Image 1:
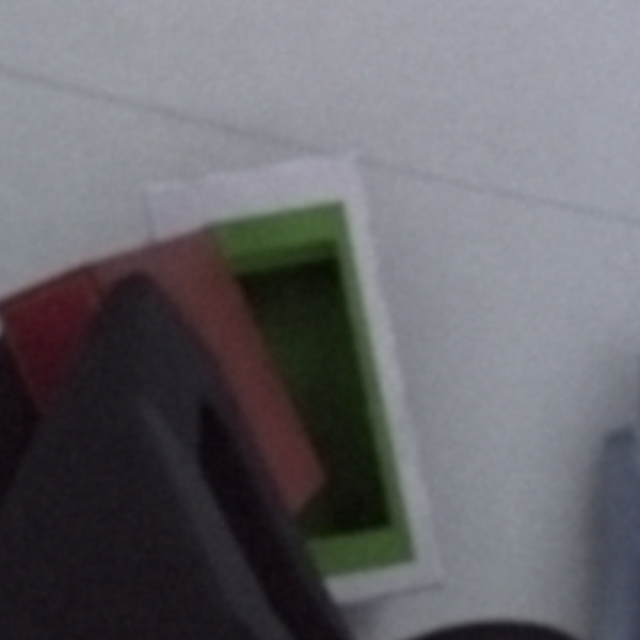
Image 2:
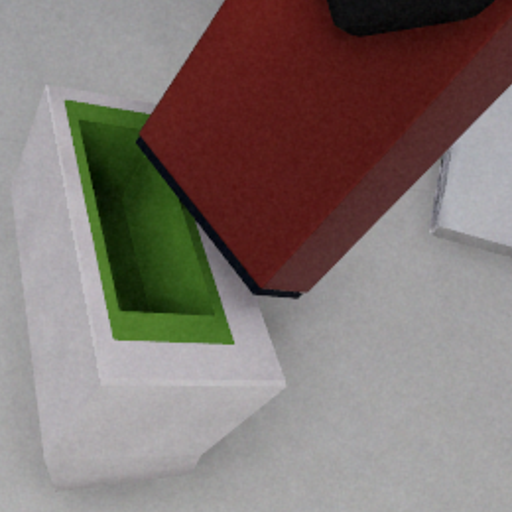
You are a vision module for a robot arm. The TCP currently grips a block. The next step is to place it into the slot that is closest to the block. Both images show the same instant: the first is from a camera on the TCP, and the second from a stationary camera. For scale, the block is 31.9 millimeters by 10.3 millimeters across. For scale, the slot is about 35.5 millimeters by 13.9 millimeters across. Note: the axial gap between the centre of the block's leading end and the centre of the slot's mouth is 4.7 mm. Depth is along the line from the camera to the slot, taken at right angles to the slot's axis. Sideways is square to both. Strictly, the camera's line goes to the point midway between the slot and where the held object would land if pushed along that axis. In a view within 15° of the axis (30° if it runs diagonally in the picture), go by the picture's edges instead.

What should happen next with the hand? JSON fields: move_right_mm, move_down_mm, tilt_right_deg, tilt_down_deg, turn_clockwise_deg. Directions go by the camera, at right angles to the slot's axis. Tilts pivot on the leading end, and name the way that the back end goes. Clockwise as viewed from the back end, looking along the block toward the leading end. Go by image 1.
{"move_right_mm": 8.5, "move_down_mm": 2.5, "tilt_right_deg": 11, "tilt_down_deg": -14, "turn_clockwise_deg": 12}
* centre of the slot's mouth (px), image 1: [306, 392]
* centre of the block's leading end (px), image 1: [230, 367]
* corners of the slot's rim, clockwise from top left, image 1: [220, 256], [336, 236], [395, 529], [276, 551]
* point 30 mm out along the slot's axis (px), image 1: [299, 374]
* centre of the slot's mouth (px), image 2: [141, 209]
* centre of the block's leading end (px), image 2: [211, 215]
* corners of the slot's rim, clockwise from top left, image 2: [77, 119], [157, 132], [215, 316], [119, 311]
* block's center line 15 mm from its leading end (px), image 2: [282, 125]
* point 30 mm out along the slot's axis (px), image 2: [249, 25]
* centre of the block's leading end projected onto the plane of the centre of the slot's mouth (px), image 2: [196, 236]
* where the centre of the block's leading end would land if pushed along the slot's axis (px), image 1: [233, 370]
